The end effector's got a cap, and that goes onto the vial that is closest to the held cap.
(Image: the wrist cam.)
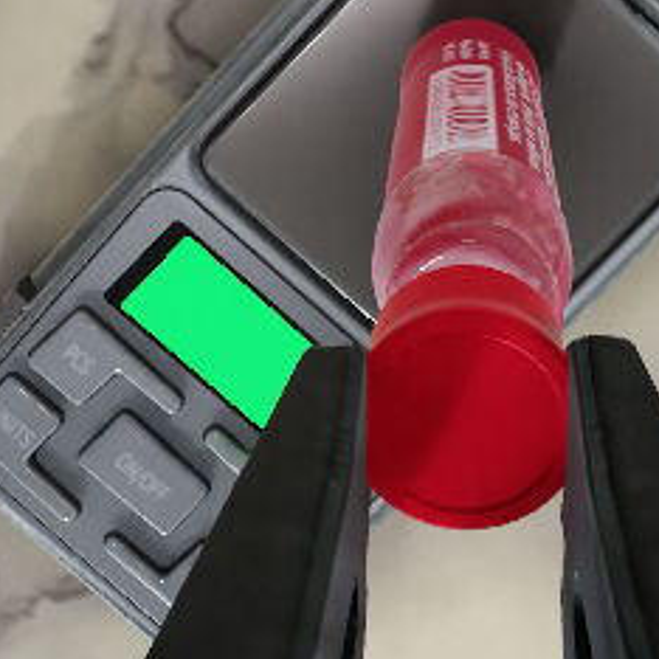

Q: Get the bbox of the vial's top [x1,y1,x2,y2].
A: [381, 237, 563, 410]

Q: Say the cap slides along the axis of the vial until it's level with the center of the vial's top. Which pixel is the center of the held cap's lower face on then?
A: (466, 327)

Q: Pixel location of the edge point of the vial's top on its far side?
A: (473, 410)

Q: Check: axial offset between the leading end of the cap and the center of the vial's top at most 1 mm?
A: No

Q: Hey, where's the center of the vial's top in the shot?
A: (472, 323)

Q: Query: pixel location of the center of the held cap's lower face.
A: (466, 352)

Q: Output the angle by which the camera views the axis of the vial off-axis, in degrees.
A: 29.5

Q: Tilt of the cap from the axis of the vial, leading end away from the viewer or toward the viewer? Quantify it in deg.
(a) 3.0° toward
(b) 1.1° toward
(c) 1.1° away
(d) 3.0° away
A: a

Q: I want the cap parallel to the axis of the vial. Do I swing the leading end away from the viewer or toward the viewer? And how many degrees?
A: 3.0° away

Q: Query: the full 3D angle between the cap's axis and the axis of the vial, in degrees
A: 3.0
